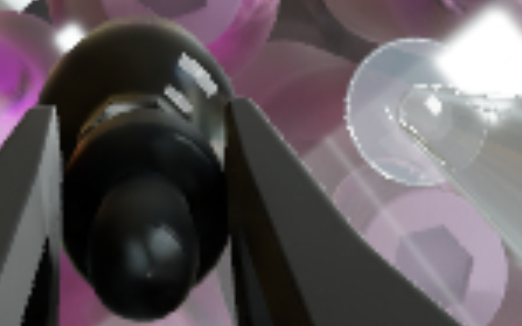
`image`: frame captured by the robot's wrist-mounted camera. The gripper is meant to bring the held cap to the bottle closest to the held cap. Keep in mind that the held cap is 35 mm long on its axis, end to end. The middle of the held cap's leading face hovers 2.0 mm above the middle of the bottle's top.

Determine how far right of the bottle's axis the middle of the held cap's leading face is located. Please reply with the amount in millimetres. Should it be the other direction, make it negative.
1.5
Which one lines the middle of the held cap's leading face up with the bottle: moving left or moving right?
Left
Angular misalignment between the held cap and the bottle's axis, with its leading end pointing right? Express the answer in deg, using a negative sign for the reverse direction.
0.2
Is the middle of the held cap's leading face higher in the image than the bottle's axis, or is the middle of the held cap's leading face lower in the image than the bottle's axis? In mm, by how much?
3.2 mm lower
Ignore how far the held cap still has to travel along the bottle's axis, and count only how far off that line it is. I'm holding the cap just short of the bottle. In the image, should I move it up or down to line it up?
up
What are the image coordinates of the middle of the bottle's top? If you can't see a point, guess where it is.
(134, 162)
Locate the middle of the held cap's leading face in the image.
(144, 189)
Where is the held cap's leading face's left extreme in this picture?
(64, 189)
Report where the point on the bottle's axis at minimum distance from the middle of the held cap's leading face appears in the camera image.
(134, 165)
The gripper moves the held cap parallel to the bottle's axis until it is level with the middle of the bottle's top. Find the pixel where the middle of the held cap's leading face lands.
(145, 185)
